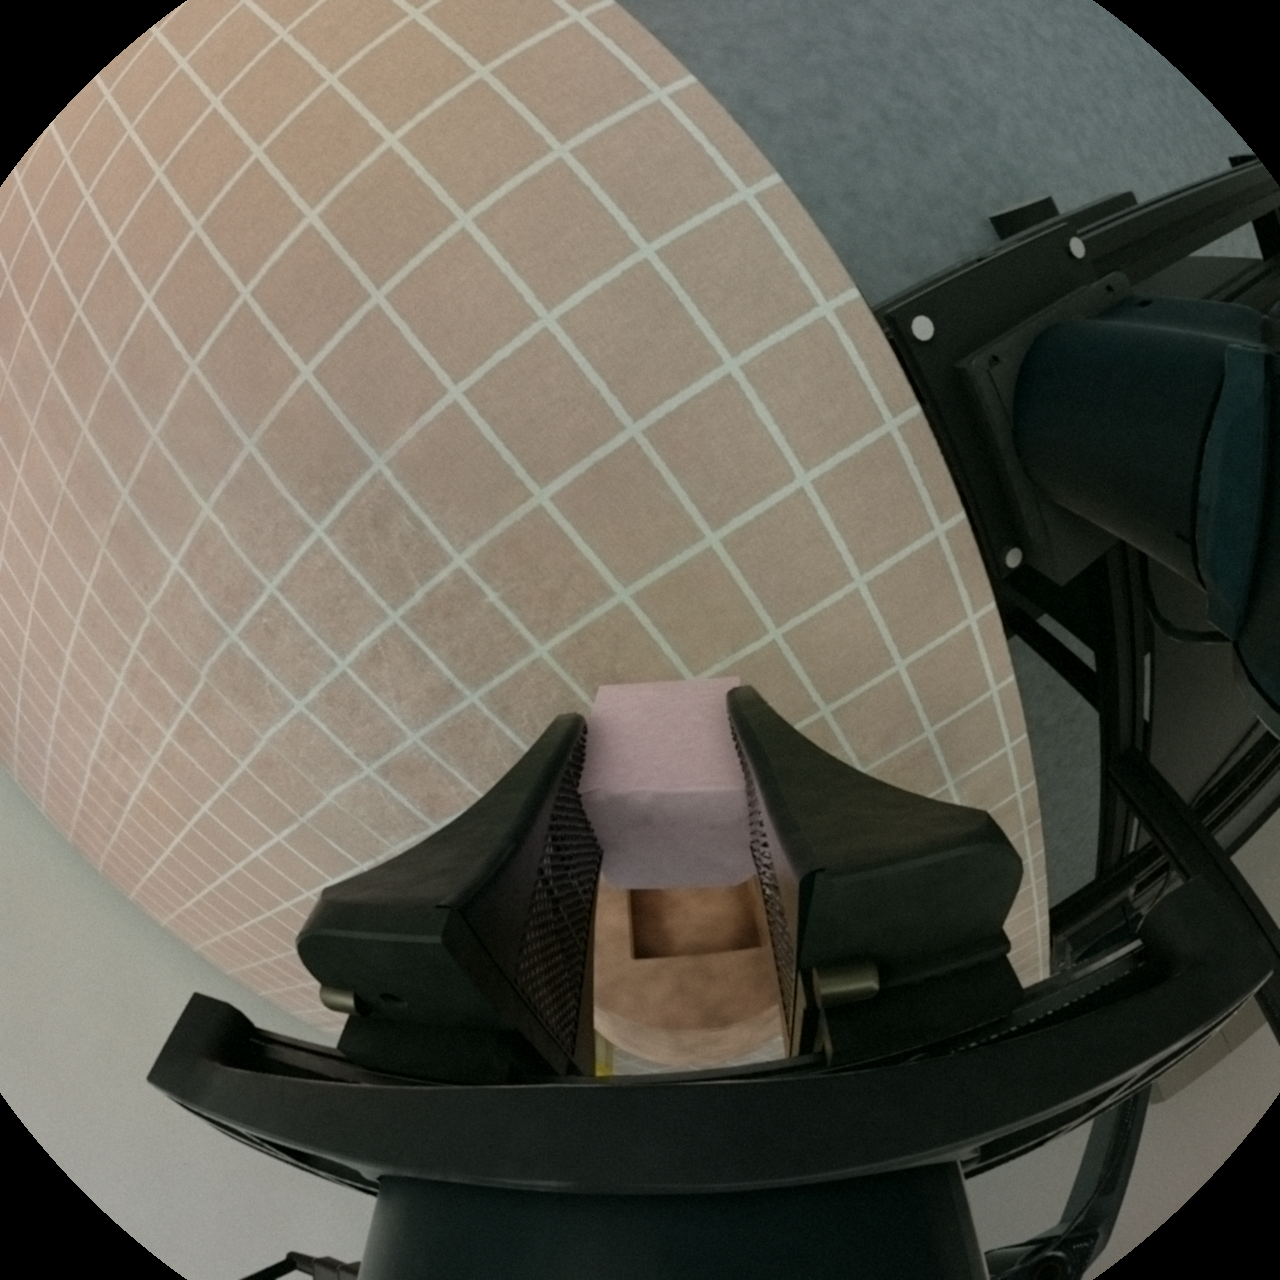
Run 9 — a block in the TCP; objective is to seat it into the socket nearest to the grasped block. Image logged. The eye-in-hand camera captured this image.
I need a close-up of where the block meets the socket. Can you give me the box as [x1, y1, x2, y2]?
[450, 670, 820, 1040]
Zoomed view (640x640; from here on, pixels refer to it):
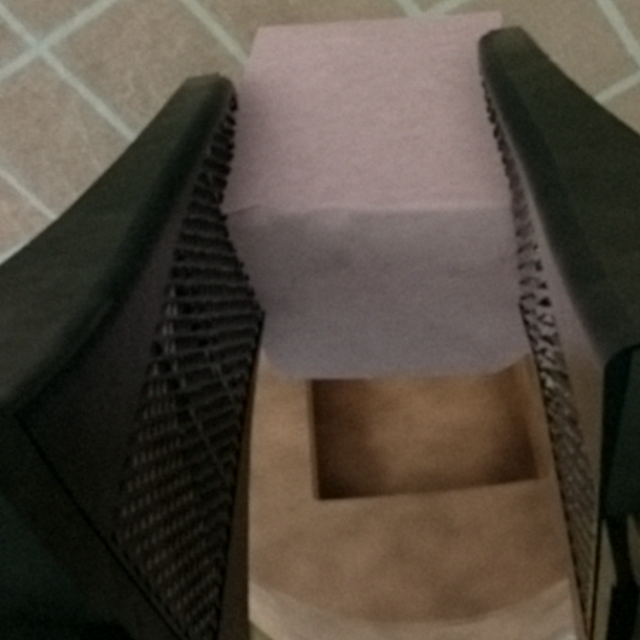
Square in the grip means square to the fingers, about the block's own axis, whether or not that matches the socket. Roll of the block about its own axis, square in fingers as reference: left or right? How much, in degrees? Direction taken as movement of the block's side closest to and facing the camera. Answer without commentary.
Left, 8°
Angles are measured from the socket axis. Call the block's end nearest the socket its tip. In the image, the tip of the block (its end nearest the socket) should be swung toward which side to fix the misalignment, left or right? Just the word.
left
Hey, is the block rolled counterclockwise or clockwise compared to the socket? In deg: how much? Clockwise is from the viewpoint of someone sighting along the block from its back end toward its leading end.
Clockwise, 9°
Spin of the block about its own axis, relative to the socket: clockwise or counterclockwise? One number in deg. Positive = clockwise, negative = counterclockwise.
9
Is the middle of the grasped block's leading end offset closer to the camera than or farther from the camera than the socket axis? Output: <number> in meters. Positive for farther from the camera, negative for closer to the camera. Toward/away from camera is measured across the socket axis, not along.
0.0001
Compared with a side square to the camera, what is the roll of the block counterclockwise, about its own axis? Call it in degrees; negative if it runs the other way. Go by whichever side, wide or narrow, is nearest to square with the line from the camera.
-14
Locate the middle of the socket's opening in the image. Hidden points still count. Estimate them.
[417, 393]
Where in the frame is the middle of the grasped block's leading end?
[408, 277]
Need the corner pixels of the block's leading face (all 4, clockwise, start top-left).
[305, 197], [531, 183], [536, 375], [262, 380]
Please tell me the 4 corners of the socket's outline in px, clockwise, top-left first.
[302, 314], [513, 293], [551, 477], [303, 502]
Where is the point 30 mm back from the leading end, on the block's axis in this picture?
[371, 113]
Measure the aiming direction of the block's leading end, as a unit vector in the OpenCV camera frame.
[0.20, 0.87, 0.45]
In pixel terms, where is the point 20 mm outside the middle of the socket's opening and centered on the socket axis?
[412, 318]
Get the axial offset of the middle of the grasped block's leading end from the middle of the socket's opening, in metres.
0.0294 m
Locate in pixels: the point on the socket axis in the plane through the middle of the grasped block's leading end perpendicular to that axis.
[409, 277]
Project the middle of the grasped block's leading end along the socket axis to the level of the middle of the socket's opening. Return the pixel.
[415, 392]
